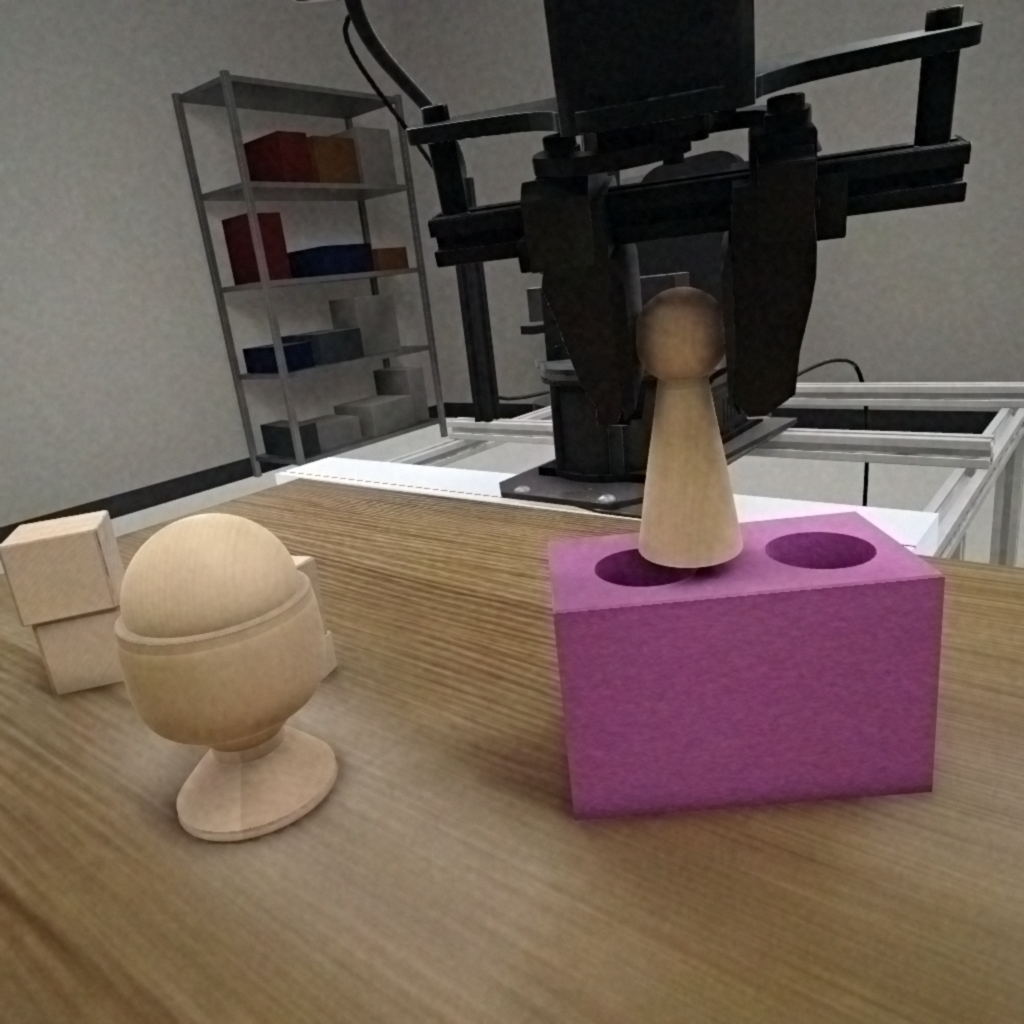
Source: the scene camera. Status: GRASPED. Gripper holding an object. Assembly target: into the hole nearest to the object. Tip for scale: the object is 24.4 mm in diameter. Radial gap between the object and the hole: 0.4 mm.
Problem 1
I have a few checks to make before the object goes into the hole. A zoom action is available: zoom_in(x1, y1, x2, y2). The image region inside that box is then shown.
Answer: zoom_in(450, 240, 860, 650)
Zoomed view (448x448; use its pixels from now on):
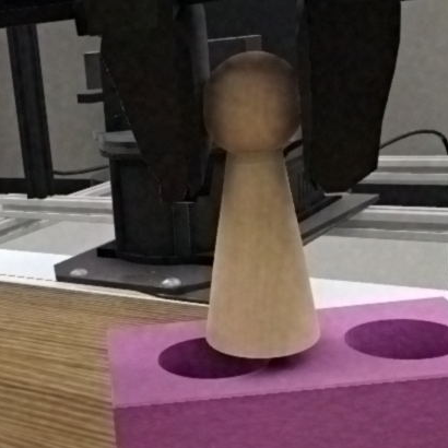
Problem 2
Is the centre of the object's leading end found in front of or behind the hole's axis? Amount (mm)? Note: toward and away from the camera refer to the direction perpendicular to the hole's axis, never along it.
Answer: in front, 0.5 mm
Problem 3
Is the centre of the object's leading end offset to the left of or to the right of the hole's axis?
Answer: right
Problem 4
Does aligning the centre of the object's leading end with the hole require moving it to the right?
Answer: no
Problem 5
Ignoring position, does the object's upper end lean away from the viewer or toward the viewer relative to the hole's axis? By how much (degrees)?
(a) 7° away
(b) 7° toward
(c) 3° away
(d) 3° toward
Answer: d
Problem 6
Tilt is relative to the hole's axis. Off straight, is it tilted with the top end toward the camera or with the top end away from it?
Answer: Top toward
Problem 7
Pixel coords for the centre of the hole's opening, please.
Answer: (214, 356)
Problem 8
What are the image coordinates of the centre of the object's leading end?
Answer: (262, 335)
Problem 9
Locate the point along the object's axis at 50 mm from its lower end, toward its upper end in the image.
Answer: (252, 105)
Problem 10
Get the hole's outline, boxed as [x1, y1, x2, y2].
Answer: [157, 336, 271, 378]
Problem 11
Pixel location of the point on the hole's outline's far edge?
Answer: (214, 336)
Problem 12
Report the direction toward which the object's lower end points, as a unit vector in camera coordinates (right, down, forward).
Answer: [0.12, 0.93, 0.34]
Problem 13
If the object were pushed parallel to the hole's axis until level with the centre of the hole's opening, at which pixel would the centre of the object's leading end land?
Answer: (263, 355)
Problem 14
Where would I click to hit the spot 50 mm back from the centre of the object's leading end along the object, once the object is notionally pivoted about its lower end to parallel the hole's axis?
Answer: (251, 103)
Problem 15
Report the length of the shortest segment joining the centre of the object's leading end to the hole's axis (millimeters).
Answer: 10.7 mm
